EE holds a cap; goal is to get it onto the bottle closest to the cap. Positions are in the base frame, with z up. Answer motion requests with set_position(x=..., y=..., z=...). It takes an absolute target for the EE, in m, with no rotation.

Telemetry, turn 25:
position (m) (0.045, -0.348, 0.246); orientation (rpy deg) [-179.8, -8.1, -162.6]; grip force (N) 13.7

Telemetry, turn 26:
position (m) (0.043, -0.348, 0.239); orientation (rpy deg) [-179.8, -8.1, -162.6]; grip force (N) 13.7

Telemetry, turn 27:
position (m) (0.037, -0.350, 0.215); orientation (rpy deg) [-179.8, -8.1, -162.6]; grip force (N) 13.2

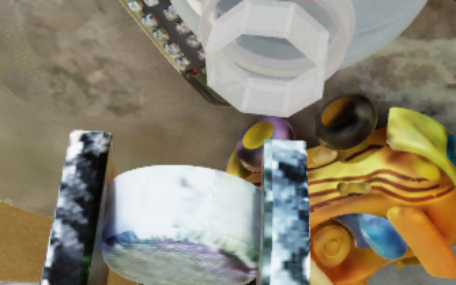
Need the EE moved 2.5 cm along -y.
set_position(x=0.037, y=-0.375, z=0.215)

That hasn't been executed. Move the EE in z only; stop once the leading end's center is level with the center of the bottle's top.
set_position(x=0.037, y=-0.350, z=0.191)

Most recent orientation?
[-179.8, -8.1, -162.6]
